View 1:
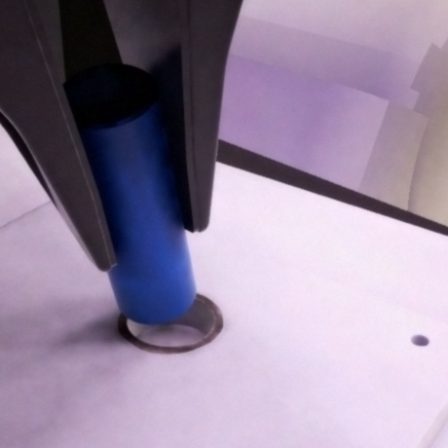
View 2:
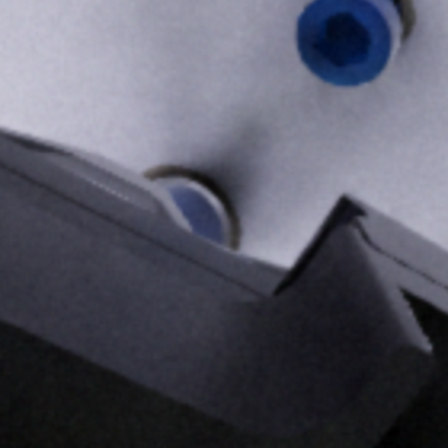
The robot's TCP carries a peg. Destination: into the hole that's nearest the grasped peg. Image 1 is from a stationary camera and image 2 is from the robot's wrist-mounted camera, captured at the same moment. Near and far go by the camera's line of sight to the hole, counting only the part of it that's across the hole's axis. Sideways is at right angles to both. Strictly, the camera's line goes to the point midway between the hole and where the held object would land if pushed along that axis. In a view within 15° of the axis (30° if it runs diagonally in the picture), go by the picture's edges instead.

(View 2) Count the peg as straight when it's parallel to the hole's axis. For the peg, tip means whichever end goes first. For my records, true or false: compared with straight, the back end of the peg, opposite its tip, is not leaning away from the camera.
True
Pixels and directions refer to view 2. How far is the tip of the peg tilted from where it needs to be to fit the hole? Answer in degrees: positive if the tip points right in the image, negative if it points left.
+13.6°
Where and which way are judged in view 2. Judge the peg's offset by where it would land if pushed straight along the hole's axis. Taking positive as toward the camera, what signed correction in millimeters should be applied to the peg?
-2.7 mm
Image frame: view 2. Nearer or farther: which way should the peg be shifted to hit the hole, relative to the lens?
Farther
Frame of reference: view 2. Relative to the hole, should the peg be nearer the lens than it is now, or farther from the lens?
Farther
